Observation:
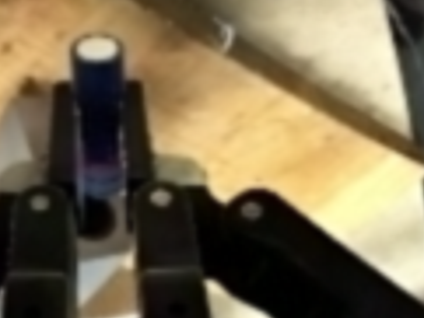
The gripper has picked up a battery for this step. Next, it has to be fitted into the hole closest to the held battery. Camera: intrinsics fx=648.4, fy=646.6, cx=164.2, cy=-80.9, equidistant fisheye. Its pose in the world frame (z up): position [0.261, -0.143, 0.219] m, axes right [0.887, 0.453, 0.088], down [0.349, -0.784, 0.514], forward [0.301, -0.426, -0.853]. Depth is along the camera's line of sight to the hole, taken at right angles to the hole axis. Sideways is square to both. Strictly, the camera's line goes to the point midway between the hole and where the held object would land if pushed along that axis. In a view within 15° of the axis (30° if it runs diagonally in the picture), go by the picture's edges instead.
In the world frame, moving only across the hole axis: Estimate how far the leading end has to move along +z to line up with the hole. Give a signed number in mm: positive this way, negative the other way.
-0.8
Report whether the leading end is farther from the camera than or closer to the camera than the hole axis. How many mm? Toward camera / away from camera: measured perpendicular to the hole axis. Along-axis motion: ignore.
1.5 mm closer
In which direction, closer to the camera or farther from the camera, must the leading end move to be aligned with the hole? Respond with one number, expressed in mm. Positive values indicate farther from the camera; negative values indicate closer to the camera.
1.5
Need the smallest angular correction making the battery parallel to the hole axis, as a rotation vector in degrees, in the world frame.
[8, 0, -25]
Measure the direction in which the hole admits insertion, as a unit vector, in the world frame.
[0.00, -1.00, 0.00]
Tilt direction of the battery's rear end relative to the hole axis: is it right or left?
Left
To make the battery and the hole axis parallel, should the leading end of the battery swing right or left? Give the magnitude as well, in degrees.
25° left
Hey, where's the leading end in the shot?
[103, 185]
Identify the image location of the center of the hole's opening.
[86, 212]
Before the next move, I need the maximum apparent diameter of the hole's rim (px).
53
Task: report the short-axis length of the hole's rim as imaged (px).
40
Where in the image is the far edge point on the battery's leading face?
[112, 170]
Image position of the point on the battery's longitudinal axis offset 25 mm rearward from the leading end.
[100, 123]
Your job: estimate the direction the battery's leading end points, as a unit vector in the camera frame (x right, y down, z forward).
[-0.02, 0.92, 0.40]
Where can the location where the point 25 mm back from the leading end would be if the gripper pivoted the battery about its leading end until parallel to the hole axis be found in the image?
[139, 135]
